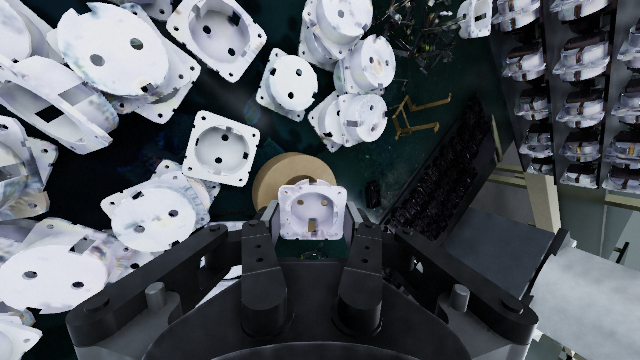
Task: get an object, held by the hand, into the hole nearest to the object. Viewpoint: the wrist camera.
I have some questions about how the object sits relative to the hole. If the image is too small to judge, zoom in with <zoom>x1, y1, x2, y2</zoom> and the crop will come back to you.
<zoom>250, 140, 350, 240</zoom>
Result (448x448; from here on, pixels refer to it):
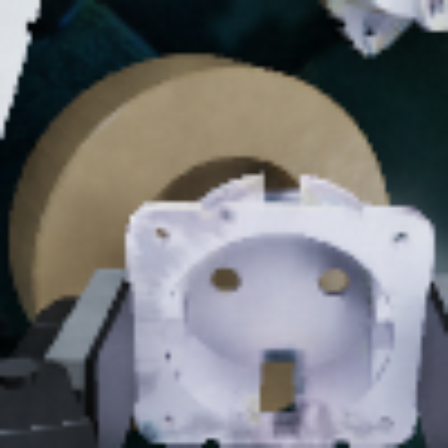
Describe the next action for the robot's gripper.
Swing the object's tail end 26 degrees right and 10 degrees up in the image, pivoting on its leading end. Move the object 4 mm down in the image. Then push it straight in.
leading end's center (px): (279, 277)
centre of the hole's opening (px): (229, 259)
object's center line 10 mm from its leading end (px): (279, 307)
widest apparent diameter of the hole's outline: 211 px
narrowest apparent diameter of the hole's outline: 182 px
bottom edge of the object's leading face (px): (280, 373)
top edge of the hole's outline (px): (226, 156)
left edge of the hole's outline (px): (126, 276)
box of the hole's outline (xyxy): [126, 157, 321, 357]
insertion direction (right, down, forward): [-0.47, -0.22, 0.85]
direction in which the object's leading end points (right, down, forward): [-0.03, -0.41, 0.91]
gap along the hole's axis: 24 mm
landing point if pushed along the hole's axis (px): (227, 240)
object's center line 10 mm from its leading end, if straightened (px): (305, 295)
